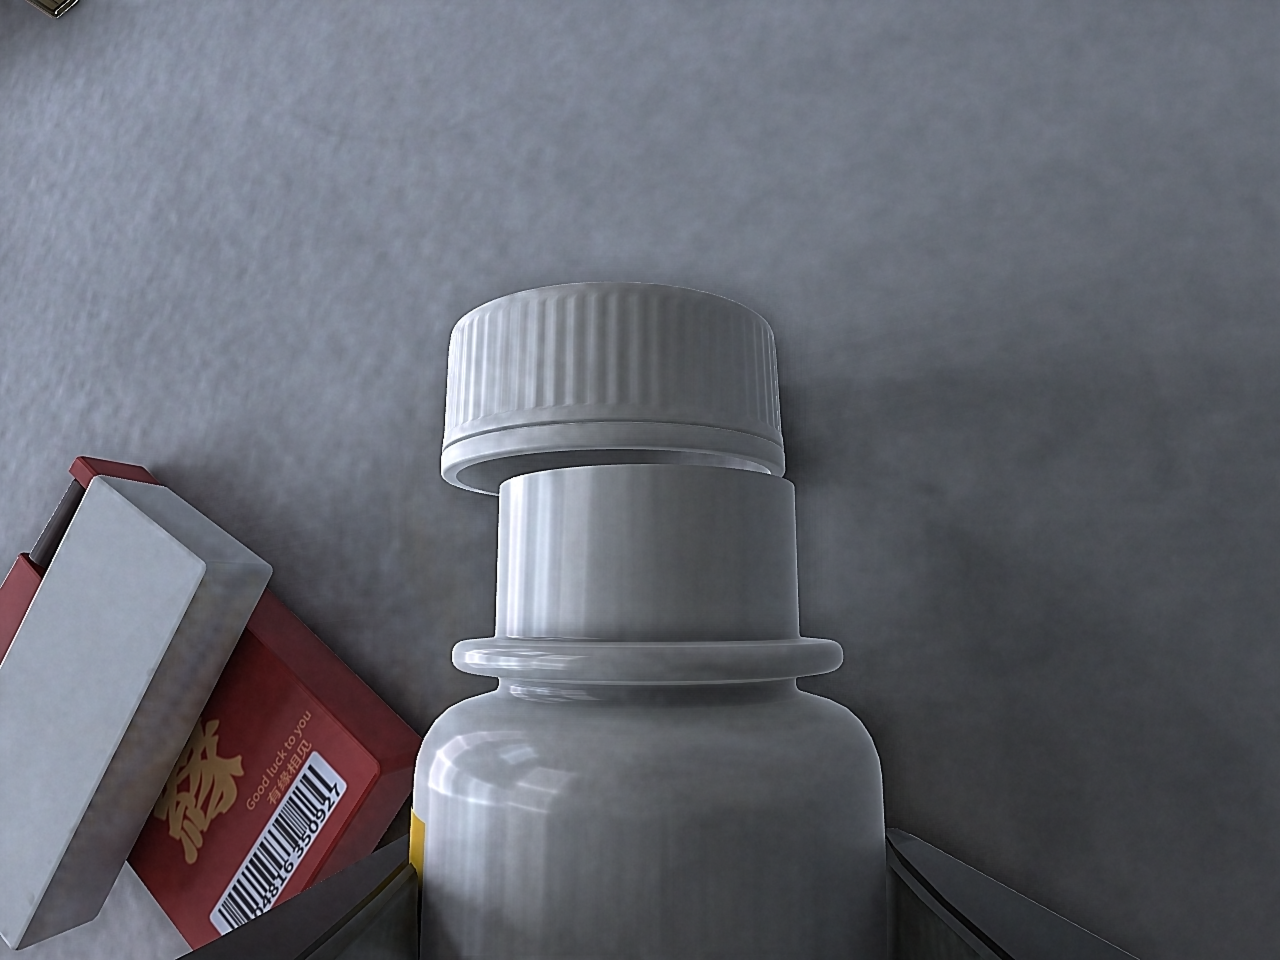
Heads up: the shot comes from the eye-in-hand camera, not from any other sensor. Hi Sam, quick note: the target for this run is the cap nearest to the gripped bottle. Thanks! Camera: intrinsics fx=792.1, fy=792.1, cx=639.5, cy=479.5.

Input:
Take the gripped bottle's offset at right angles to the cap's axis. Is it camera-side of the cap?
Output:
Yes.
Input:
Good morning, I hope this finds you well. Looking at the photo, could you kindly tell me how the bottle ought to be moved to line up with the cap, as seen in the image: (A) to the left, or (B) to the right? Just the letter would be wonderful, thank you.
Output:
A
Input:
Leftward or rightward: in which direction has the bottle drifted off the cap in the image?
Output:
Rightward
